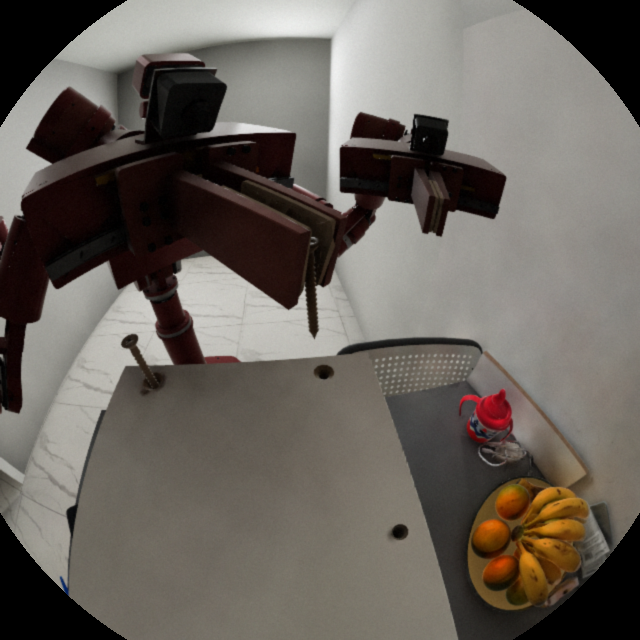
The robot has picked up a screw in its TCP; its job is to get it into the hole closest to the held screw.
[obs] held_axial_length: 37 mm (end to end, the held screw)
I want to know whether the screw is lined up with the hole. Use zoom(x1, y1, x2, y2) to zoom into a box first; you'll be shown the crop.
zoom(260, 280, 410, 430)
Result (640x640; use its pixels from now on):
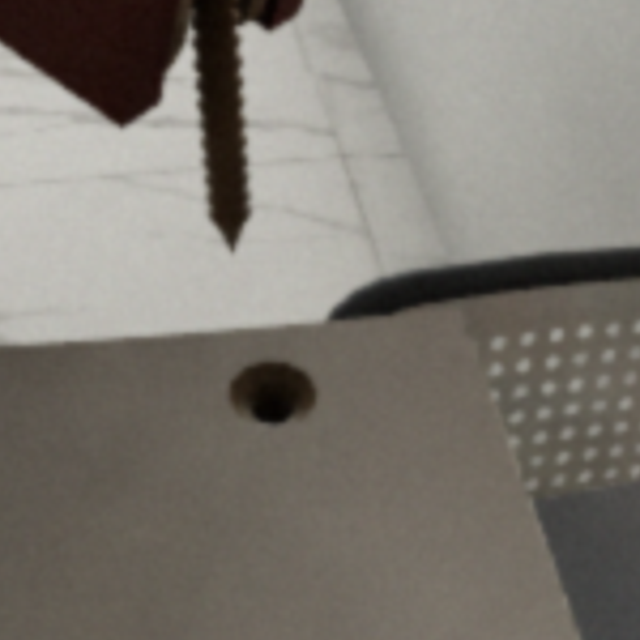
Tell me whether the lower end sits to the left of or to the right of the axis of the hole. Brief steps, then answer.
Lower end at (232, 254), hole at (272, 393)
Gap along the axis ≈ 13.0 mm
Pushed straight in, it lands at (232, 361)
Its miss has a component of 41.5 px to the left
Scale that way ≈ 11.29 px/mm
Offset = 41.5 / 11.29 = 3.7 mm
=> left
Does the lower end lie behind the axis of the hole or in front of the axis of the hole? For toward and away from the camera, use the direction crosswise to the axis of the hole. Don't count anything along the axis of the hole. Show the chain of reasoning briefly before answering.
Lower end at (232, 254), hole at (272, 393)
Gap along the axis ≈ 13.0 mm
Pushed straight in, it lands at (232, 361)
Its miss has a component of 31.1 px away from the viewer
Scale that way ≈ 8.4 px/mm
Offset = 31.1 / 8.4 = 3.7 mm
=> behind
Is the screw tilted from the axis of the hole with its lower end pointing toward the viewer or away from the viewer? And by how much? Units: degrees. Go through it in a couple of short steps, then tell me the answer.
If it were straight, the screw would be seen about 48° from end-on
It's seen about 45° from end-on
Its rear end leans 48 - 45 = 3° toward the viewer, so its lower end points away from the viewer
=> 3 degrees away
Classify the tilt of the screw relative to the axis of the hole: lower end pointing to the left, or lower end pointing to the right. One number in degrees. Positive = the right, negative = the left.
+3
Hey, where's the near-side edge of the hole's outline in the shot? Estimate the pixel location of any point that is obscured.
(272, 422)
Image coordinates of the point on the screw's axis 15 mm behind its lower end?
(221, 110)
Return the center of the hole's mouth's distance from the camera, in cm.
9.7 cm
